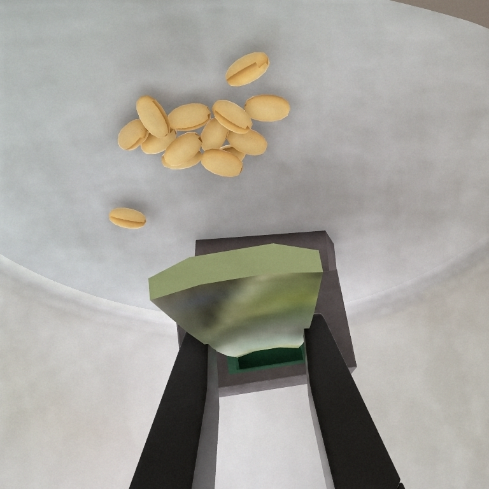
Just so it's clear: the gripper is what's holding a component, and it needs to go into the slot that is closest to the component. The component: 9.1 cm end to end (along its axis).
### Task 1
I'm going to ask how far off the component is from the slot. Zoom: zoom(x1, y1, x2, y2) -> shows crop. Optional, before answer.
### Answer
zoom(200, 280, 340, 420)
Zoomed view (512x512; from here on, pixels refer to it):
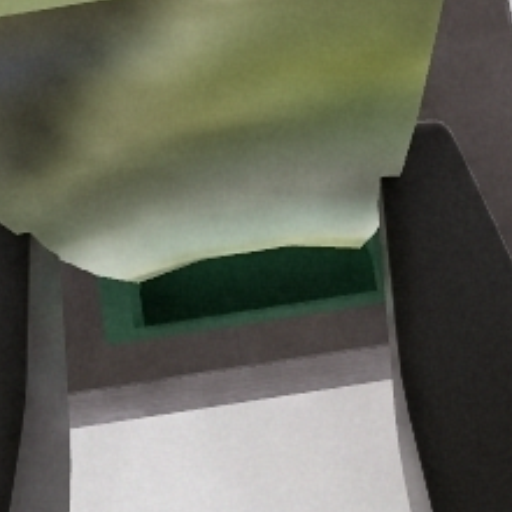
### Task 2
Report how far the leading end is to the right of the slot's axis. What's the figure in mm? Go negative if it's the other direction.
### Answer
0.1
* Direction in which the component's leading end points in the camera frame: [0.08, 0.29, 0.95]
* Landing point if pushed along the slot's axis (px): (251, 256)
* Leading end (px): (244, 233)
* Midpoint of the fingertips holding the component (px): (197, 161)
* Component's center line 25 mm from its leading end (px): (226, 187)
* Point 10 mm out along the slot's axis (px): (243, 238)
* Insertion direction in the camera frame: [0.09, 0.32, 0.94]
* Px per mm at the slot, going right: 12.0
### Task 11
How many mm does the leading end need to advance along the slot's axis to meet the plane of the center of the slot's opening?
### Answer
Hard to tell from nearly end-on: probably 0 to 16 mm. A look from the side would settle it.
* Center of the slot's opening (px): (249, 257)
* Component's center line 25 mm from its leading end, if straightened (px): (225, 174)
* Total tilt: 2 degrees
